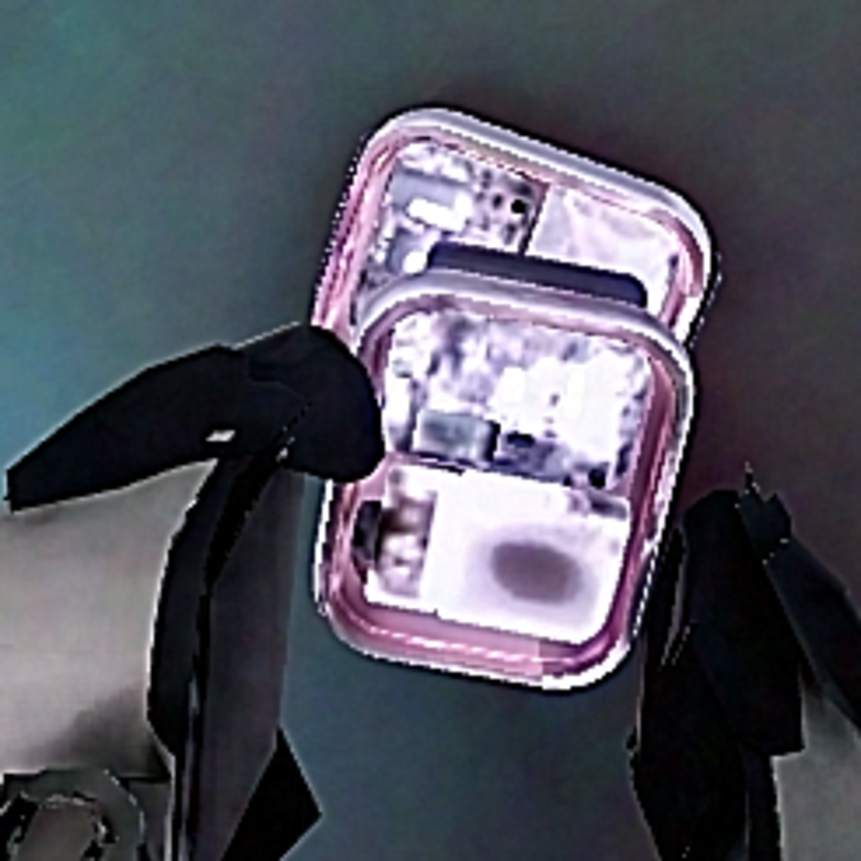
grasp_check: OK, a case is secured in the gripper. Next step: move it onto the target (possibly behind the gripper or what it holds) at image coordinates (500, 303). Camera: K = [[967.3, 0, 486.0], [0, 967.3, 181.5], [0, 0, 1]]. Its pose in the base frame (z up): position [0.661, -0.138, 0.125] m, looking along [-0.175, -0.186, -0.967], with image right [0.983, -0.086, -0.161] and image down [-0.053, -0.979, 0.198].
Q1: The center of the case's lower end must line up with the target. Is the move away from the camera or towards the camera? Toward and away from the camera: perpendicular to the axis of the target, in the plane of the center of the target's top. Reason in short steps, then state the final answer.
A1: Leading end at (499, 446), target at (500, 303)
Gap along the axis ≈ 4.0 mm
Pushed straight on, it lands at (503, 431)
Its miss has a component of 117.9 px away from the camera
Scale that way ≈ 7.47 px/mm
Offset = 117.9 / 7.47 = 15.8 mm
Answer: Towards
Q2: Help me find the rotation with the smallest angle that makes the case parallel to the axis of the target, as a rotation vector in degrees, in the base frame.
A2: [-1, -8, 0]
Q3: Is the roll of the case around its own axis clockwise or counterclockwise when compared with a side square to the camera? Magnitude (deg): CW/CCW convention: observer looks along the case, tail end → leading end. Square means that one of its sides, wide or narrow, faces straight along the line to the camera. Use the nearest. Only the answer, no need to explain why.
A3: Clockwise, 10 degrees
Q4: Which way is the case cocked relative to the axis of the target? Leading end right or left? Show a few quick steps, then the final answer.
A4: Leading end at (499, 446)
10 mm back along its center line: (498, 488)
If it were straight, that would be at (486, 487)
The difference has a component of 12.4 px right
At about 8.99 px/mm, that's 12.4 / 8.99 = 1.4 mm
Its tail end leans asin(1.4 / 10) = 8° that way, so its leading end points left
Answer: Left
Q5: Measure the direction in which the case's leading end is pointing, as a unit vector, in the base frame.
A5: [-0.14, 0.02, -0.99]
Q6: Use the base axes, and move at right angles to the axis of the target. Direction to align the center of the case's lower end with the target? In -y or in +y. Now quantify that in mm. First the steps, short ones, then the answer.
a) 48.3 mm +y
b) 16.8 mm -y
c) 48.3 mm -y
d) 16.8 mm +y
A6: Move right ≈ -6.0 mm, along [0.91, -0.41, 0.00]
Move away from the camera ≈ -15.8 mm, along [-0.41, -0.91, 0.00]
y: -6.0 × -0.41 + -15.8 × -0.91 = 16.8 mm
Answer: d
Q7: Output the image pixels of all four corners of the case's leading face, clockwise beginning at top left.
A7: (398, 227), (679, 280), (591, 645), (333, 599)
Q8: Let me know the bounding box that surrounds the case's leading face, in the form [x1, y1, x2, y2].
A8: [333, 227, 679, 645]
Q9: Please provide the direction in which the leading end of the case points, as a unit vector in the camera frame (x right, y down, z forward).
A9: [0.02, -0.21, 0.98]
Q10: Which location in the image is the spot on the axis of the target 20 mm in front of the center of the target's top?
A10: (471, 366)
